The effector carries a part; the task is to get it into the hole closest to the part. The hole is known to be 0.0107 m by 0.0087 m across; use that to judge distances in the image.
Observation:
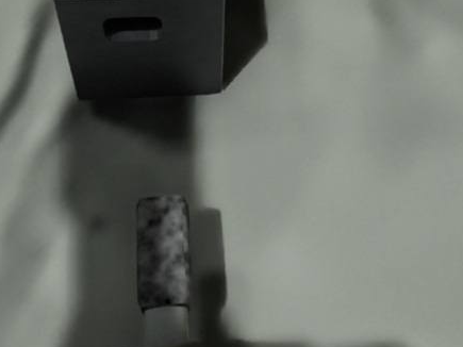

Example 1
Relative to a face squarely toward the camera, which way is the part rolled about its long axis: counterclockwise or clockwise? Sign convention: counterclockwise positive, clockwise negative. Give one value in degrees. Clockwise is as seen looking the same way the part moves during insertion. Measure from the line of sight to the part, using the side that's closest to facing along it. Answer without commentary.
+5
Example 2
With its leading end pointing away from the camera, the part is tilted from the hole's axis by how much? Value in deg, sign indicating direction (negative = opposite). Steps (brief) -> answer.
If it were straight, the part would be seen about 69° from end-on
It's seen about 69° from end-on
Its tail end leans 69 - 69 = 0°
Answer: 0
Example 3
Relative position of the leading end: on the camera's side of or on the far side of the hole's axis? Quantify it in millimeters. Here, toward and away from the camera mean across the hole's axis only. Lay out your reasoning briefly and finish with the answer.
Leading end at (162, 199), hole at (133, 29)
Gap along the axis ≈ 30.8 mm
Pushed straight in, it lands at (158, 45)
Its miss has a component of 17.0 px away from the camera
Scale that way ≈ 2.66 px/mm
Offset = 17.0 / 2.66 = 6.4 mm
Answer: Far side, 6.4 mm
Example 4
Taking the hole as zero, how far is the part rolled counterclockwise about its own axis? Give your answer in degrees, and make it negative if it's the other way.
+3
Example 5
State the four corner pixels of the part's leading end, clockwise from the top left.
(135, 194), (185, 190), (188, 204), (139, 208)
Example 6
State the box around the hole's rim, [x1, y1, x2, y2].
[102, 16, 162, 41]
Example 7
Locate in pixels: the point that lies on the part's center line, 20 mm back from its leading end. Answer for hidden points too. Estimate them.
(165, 313)
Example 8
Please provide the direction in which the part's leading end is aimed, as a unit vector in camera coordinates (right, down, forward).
[-0.09, -0.87, 0.49]
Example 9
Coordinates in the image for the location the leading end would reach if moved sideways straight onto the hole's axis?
(134, 186)
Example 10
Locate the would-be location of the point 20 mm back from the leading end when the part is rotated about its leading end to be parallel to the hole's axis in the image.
(165, 313)
